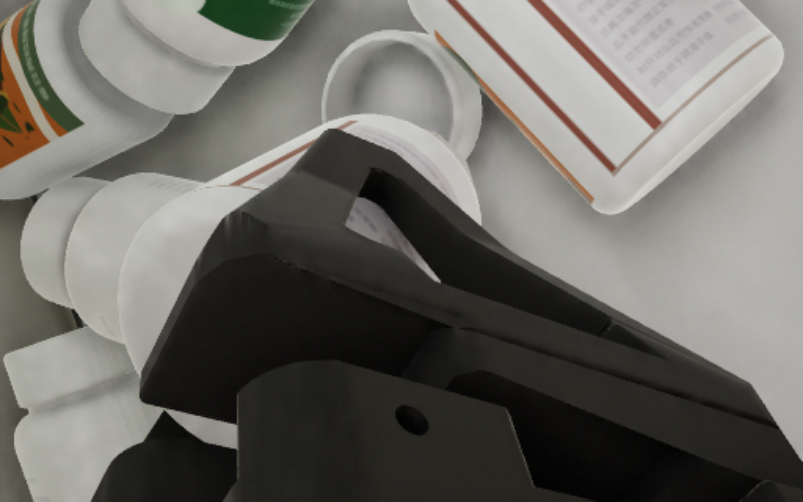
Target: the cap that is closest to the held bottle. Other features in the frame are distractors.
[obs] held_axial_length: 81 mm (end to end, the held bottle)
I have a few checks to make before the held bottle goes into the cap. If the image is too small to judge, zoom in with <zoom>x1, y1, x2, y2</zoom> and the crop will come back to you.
<zoom>160, 0, 620, 460</zoom>
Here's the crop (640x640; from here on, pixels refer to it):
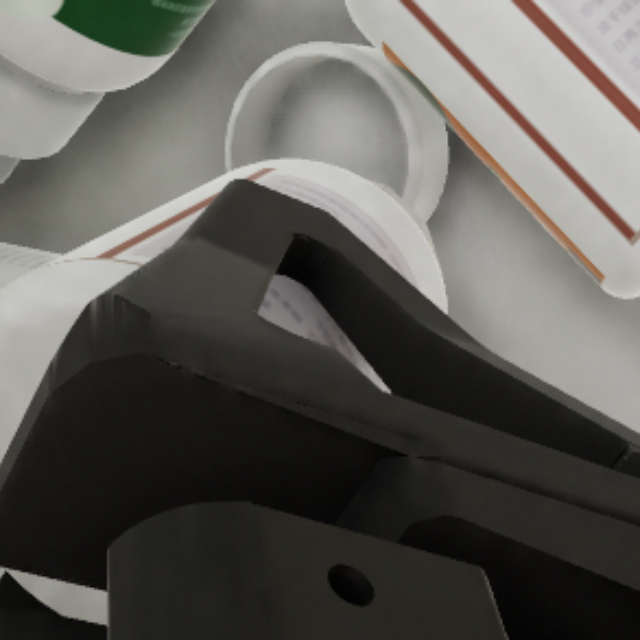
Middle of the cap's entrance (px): [315, 157]
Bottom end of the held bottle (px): [344, 271]
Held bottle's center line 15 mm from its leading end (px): [313, 298]
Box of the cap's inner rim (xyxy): [231, 54, 406, 257]
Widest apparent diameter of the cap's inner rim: 204 px
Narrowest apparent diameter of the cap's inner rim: 175 px
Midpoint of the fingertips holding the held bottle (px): [194, 351]
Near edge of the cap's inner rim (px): [405, 136]
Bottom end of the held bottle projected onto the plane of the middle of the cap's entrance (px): [369, 264]
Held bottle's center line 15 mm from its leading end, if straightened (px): [301, 285]
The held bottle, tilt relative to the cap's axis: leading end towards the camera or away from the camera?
Away
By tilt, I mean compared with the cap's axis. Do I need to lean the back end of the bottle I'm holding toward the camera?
No.
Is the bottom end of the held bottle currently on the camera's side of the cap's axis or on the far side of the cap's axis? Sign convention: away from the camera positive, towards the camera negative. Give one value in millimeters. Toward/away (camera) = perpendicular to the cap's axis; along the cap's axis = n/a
-6.2
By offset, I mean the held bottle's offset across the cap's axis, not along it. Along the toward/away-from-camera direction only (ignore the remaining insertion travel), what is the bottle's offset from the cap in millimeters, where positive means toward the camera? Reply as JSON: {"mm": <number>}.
{"mm": 6.2}
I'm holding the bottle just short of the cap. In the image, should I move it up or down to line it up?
up
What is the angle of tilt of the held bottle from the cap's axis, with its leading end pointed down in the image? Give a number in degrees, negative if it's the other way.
-9
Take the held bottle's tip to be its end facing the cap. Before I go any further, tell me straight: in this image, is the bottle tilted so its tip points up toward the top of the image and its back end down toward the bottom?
Yes
